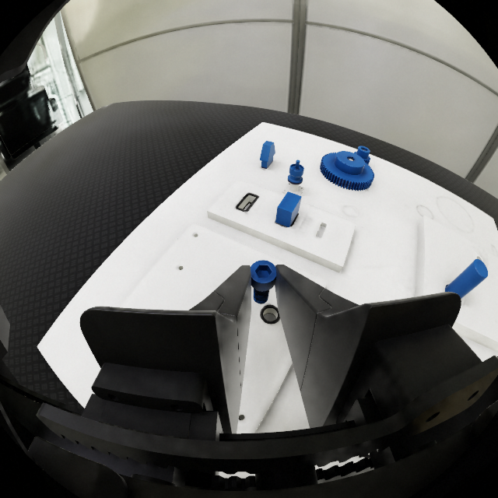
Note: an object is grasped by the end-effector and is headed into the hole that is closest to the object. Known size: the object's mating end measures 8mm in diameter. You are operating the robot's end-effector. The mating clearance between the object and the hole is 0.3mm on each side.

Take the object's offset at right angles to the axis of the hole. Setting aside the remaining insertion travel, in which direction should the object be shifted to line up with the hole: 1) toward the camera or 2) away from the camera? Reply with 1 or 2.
1
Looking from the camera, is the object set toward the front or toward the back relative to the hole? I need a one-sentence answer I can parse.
It is set toward the back.
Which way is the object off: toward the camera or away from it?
Away from the camera, 3 mm.
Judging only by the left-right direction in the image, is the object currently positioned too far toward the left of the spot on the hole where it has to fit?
Yes
